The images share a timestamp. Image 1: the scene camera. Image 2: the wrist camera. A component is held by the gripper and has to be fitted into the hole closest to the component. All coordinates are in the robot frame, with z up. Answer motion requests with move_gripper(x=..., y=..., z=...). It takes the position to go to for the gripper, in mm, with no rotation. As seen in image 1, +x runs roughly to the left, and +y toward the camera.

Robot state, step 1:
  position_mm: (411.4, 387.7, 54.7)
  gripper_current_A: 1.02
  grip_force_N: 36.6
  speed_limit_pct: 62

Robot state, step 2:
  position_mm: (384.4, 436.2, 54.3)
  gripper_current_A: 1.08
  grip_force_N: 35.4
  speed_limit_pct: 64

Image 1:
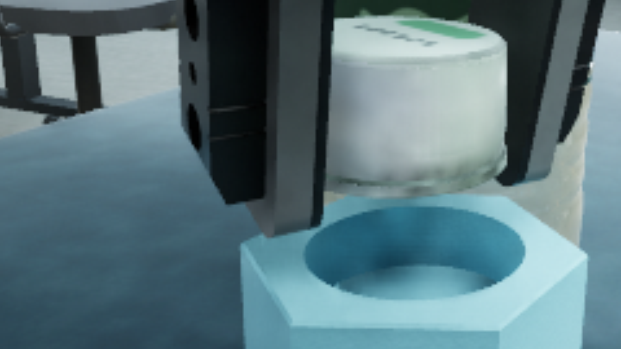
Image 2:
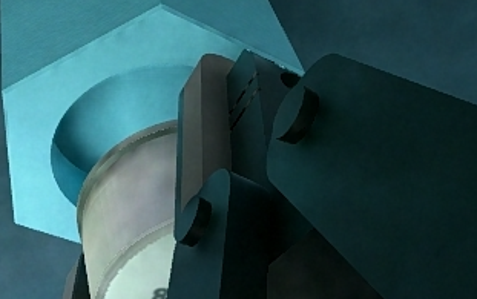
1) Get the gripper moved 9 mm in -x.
move_gripper(x=375.4, y=436.2, z=54.3)
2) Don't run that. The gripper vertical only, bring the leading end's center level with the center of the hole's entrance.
move_gripper(x=384.4, y=436.2, z=38.7)
